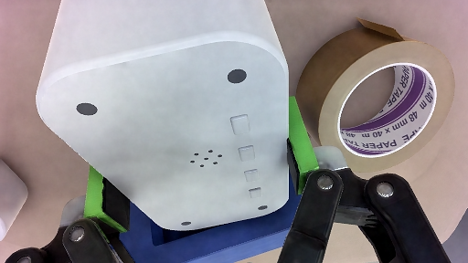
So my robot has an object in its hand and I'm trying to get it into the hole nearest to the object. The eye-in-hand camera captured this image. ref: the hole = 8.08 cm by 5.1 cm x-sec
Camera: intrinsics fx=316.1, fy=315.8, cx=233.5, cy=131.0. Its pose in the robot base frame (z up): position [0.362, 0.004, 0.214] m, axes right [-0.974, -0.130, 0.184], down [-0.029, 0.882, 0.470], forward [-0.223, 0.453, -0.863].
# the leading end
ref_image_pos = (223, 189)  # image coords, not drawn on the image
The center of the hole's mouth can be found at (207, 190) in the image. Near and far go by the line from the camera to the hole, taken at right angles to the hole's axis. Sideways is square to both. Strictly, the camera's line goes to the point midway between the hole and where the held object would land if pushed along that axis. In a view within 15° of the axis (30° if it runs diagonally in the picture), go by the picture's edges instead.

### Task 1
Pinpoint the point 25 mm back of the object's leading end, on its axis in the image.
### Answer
(215, 172)
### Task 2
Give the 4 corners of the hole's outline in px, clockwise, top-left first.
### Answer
(144, 175), (254, 141), (279, 206), (152, 247)
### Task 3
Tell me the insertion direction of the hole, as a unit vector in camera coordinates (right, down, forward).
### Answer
[0.14, 0.57, 0.81]
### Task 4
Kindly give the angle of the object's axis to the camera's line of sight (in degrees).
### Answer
25
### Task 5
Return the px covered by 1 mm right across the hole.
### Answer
1.5
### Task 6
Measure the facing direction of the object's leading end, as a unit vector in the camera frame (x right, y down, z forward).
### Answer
[0.14, 0.55, 0.82]
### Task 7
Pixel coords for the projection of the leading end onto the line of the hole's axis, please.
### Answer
(206, 187)
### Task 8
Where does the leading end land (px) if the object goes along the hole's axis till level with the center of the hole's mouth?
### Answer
(224, 192)
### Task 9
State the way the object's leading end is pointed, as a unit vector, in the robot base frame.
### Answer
[-0.34, 0.84, -0.43]
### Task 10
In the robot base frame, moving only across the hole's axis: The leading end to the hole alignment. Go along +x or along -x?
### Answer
+x
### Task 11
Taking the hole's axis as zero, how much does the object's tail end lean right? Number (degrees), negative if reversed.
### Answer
-1
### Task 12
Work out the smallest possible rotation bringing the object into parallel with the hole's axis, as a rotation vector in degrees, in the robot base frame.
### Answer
[1, 0, -1]
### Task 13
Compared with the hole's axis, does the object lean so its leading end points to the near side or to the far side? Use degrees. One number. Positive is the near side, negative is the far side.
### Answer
-1
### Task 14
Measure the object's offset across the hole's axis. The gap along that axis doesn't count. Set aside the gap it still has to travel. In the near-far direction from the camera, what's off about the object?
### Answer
It's too near the camera.
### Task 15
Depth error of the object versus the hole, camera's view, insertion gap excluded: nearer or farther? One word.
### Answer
nearer
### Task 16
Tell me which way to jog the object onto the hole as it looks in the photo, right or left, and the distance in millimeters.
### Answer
Left, 9 millimeters
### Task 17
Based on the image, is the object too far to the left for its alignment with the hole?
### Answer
No
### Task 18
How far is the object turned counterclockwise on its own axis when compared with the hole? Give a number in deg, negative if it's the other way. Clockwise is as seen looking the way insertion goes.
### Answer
-7
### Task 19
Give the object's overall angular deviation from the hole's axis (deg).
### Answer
1
